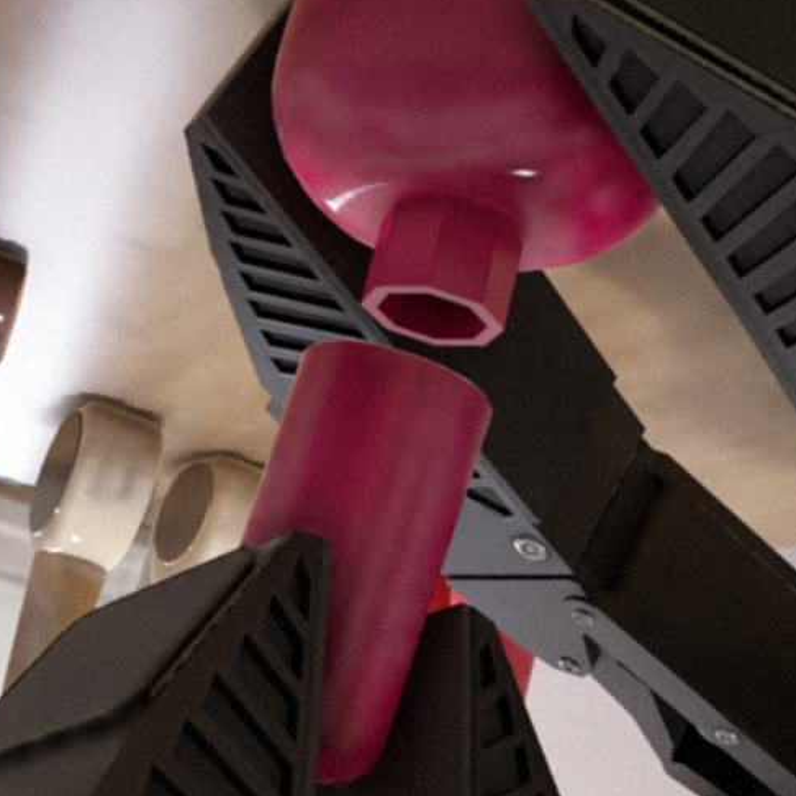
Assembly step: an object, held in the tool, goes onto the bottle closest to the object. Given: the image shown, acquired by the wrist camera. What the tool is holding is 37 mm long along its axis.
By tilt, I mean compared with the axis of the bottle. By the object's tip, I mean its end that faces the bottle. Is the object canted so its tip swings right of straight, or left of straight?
Right
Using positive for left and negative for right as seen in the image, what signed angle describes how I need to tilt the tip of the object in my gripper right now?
4°
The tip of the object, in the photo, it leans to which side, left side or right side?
right
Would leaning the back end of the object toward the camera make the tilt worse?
No
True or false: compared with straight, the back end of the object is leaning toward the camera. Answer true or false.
false
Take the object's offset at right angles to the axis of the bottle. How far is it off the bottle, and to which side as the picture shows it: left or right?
1.6 mm to the left
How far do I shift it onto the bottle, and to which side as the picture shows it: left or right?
1.6 mm to the right
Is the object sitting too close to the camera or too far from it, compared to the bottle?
Too close
